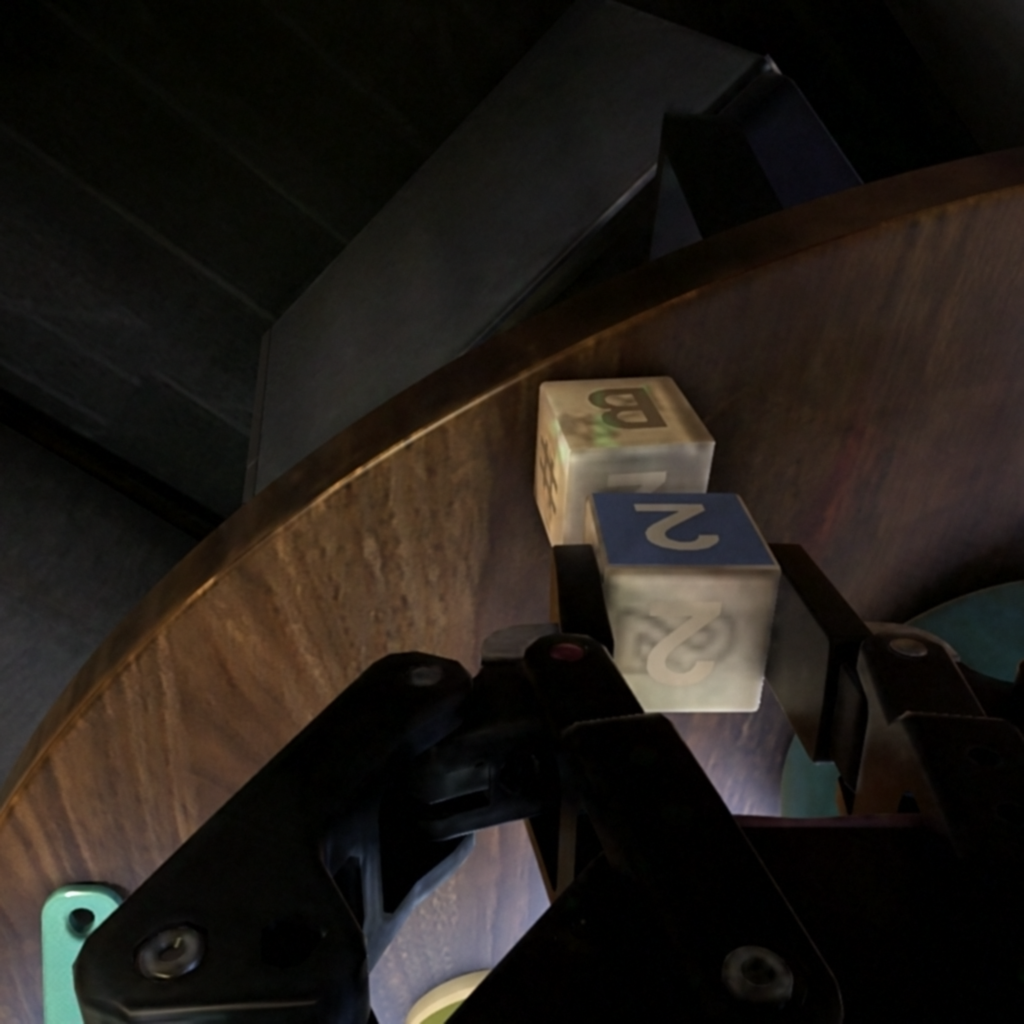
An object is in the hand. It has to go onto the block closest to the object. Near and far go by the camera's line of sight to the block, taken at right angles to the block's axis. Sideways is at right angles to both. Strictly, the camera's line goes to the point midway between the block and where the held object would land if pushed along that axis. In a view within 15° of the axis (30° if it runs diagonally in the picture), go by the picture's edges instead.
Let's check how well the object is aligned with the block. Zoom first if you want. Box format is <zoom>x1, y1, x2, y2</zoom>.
<zoom>510, 430, 860, 780</zoom>
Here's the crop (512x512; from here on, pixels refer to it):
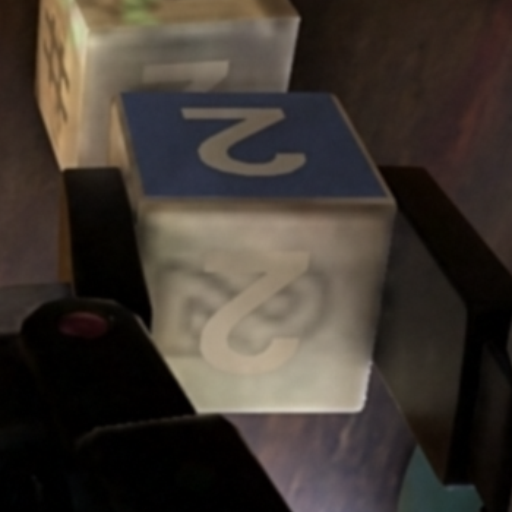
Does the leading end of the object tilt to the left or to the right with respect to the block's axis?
Right
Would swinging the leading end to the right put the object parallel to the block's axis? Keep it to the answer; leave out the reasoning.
No
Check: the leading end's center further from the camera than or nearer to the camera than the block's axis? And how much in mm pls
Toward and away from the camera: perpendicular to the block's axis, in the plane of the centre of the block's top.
Further, 7 mm
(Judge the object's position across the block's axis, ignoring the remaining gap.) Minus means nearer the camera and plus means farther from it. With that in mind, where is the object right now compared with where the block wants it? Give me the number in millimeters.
+7 mm
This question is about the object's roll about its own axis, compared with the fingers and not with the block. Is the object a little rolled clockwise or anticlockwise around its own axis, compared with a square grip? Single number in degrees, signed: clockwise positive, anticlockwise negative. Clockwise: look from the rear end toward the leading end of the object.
0
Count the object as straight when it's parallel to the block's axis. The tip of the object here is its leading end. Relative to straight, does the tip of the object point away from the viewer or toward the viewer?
away
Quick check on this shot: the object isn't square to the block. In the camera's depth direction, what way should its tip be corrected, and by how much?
Toward the camera, 11°
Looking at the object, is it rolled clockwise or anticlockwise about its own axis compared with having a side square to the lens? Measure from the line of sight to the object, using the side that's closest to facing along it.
Clockwise
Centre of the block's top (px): (184, 115)
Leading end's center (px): (213, 188)
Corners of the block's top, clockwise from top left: (85, 27), (303, 15), (272, 193), (71, 209)
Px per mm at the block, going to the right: 7.4
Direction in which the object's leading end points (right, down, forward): [-0.03, -0.44, 0.90]
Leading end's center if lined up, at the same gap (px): (202, 151)
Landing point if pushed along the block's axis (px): (195, 151)
